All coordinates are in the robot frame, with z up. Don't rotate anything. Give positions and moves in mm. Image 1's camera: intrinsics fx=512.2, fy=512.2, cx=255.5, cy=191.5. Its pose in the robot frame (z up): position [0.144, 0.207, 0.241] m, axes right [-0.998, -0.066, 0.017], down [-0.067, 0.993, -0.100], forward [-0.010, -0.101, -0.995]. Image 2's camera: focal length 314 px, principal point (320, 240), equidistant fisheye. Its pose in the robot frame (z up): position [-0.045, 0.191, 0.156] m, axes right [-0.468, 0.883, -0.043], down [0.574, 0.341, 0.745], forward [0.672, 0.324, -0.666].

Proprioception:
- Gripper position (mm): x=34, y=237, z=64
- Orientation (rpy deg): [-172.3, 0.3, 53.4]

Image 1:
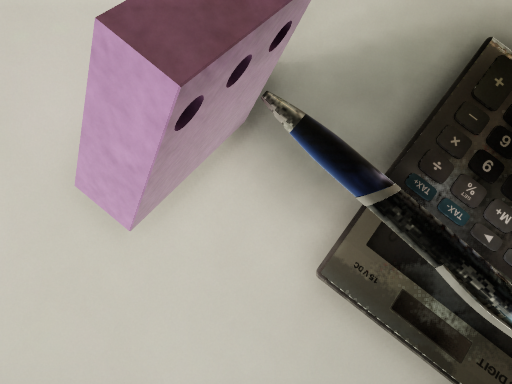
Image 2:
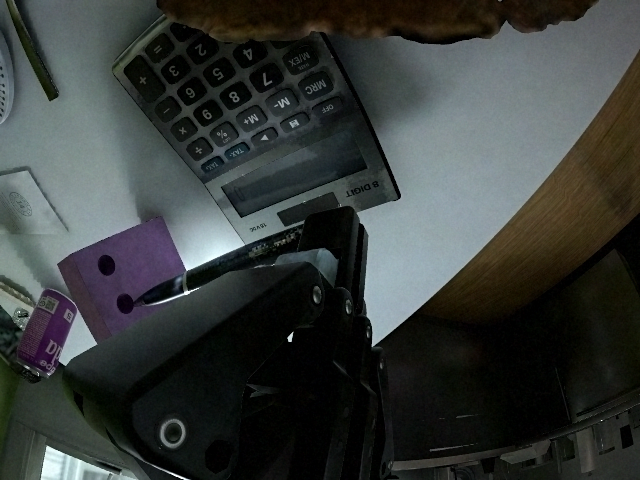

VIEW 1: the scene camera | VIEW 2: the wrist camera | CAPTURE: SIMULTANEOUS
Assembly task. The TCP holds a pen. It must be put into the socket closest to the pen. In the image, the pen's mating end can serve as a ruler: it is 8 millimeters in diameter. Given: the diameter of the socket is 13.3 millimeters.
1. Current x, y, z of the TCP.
x=34, y=237, z=64
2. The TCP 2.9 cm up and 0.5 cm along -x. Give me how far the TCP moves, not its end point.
x=-5, y=0, z=29
